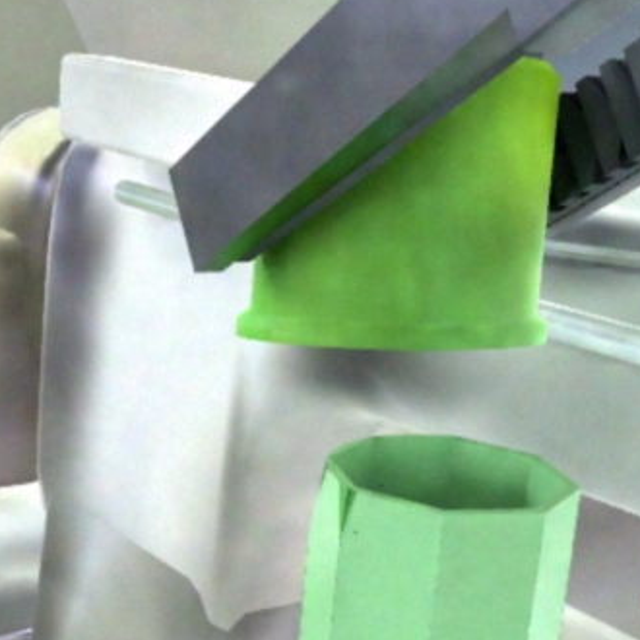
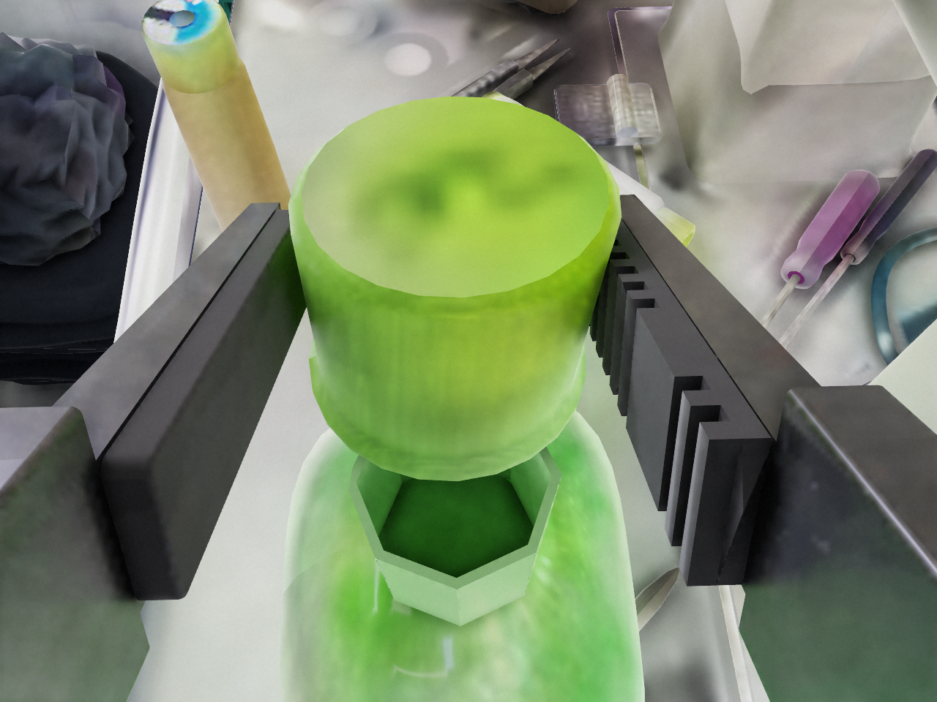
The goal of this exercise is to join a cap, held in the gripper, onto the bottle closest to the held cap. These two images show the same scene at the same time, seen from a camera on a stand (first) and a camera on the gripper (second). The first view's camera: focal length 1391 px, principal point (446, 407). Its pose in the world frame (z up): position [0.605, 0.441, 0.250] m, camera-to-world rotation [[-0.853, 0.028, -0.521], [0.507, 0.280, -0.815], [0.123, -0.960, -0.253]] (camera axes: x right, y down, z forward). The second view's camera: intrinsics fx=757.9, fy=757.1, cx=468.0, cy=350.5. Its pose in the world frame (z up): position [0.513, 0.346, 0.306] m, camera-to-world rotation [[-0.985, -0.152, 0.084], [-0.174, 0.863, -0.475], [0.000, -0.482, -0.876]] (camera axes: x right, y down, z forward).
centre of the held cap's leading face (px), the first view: (391, 343)
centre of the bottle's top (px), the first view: (448, 470)
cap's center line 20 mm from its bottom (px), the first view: (394, 174)
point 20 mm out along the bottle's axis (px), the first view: (470, 301)
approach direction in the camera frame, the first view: [-0.12, 0.96, 0.25]
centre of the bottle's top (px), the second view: (454, 477)
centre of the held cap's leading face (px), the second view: (447, 363)
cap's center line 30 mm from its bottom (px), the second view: (439, 195)
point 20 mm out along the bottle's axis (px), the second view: (451, 422)
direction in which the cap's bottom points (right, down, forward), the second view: [0.01, 0.60, 0.80]
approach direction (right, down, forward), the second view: [0.00, 0.48, 0.88]
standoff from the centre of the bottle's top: 12 mm
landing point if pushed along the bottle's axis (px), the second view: (449, 401)
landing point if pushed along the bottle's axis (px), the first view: (380, 440)
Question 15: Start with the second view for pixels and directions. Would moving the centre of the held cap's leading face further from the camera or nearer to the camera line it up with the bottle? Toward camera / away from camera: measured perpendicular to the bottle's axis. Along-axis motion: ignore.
nearer
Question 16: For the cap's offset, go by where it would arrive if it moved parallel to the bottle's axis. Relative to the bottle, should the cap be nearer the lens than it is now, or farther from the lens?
Nearer
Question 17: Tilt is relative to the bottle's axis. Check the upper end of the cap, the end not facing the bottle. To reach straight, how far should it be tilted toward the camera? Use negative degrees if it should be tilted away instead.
8.3°
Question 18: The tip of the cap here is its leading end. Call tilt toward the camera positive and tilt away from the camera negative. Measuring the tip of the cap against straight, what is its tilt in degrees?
+8.3°
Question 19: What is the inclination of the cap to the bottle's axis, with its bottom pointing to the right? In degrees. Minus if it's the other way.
0.0
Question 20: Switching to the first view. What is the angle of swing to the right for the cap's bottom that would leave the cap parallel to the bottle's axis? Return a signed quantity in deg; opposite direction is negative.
-5.8
